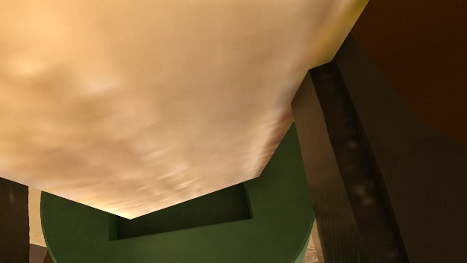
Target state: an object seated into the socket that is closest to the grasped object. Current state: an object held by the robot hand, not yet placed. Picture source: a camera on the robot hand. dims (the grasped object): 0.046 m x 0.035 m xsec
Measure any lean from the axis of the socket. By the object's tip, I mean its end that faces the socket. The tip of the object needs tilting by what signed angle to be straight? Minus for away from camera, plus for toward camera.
+21°

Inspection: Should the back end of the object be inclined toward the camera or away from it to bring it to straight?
The back end should be inclined 21° away from the camera.

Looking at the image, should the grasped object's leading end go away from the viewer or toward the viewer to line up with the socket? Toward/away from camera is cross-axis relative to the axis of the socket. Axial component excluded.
toward

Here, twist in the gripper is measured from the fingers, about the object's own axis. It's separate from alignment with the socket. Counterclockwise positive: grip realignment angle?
-10°

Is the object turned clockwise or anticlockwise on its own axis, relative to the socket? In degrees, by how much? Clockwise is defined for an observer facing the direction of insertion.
anticlockwise, 9°

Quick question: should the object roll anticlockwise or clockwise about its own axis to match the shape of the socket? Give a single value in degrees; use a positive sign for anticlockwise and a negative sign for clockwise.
-9
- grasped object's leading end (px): [178, 150]
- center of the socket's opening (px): [174, 179]
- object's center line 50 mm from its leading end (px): [163, 108]
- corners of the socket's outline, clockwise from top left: [105, 146], [233, 124], [253, 218], [108, 241]
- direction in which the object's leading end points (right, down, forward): [0.07, 0.18, 0.98]
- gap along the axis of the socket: 14 mm
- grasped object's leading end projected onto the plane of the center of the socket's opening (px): [183, 169]
